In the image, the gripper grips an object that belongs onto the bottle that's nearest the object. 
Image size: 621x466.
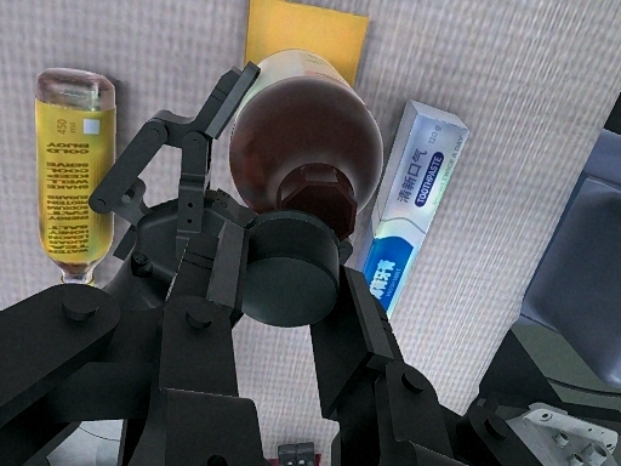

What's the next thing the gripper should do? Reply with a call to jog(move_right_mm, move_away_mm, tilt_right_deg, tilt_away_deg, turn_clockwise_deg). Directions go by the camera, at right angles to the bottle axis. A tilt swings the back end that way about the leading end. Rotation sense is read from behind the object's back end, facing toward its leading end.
jog(9.9, -6.7, 8, -12, 0)
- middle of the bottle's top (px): [318, 216]
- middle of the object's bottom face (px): [289, 249]
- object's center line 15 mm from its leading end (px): [284, 288]
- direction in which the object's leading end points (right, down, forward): [0.04, -0.65, 0.75]
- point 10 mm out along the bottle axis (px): [322, 232]
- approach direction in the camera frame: [-0.08, -0.47, 0.88]
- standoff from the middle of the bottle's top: 5.1 mm
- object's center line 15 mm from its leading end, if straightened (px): [291, 278]
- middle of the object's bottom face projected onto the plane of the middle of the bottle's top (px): [288, 241]
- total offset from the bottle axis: 12.0 mm
